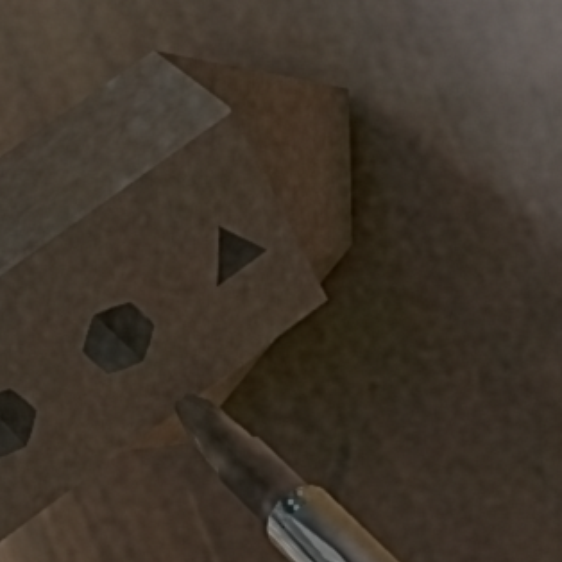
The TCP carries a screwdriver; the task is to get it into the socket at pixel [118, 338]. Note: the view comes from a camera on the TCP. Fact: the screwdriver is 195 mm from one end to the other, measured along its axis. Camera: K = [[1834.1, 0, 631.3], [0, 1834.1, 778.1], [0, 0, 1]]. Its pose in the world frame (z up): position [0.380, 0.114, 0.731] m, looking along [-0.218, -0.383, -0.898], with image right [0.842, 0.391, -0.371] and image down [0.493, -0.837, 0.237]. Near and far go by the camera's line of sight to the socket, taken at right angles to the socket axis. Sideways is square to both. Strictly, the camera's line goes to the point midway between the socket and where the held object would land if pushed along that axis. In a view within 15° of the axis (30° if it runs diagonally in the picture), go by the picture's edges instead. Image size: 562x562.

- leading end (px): (182, 403)
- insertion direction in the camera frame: [-0.61, -0.57, 0.55]
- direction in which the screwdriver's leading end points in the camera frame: [-0.64, -0.61, 0.46]
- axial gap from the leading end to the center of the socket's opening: 8.1 mm
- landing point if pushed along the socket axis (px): (151, 373)
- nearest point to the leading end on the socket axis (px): (150, 368)
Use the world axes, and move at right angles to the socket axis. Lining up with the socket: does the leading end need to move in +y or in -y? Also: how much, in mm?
+y, 3.6 mm
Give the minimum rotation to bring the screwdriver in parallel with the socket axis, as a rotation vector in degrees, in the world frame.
[-2, -5, 3]
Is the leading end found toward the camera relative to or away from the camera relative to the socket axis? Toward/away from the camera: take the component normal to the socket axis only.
away
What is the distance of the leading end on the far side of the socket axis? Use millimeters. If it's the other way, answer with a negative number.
6.7
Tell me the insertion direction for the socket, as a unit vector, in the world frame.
[-0.91, 0.02, -0.41]
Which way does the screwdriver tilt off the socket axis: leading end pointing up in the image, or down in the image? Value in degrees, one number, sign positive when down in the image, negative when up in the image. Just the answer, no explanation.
0
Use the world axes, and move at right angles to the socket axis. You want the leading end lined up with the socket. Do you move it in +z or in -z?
+z
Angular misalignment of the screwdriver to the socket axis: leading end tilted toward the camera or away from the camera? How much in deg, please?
toward, 6°
